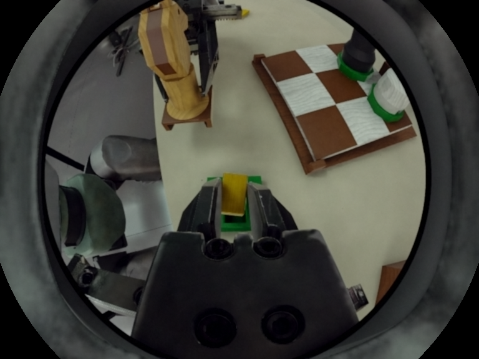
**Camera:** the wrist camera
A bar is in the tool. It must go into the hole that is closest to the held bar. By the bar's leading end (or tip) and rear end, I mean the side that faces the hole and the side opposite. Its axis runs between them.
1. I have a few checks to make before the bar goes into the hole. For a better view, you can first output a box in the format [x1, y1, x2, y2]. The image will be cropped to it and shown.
[170, 160, 270, 260]
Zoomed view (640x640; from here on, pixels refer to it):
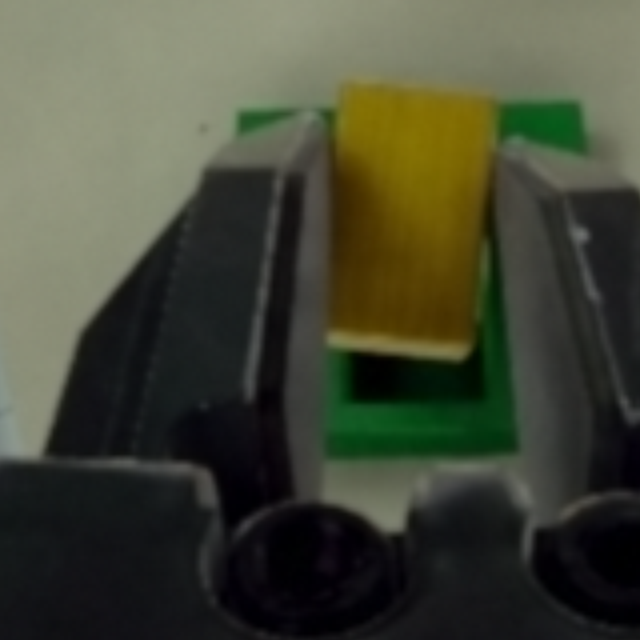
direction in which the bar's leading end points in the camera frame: [-0.03, 0.27, 0.96]
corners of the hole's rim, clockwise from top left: (335, 171), (484, 166), (494, 401), (340, 405)
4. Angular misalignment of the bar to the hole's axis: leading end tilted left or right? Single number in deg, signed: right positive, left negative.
-0.9
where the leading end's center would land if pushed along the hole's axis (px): (407, 245)
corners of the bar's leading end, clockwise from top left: (348, 114), (489, 129), (467, 359), (320, 344)
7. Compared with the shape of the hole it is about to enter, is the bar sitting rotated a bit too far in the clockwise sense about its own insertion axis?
Yes
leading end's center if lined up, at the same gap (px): (412, 276)
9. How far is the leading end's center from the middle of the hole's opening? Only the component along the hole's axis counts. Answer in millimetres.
Hard to tell when looking along the axis: about 2 to 16 mm. A side view would help.
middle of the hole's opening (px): (413, 284)
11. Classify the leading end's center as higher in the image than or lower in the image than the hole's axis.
higher
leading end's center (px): (406, 235)
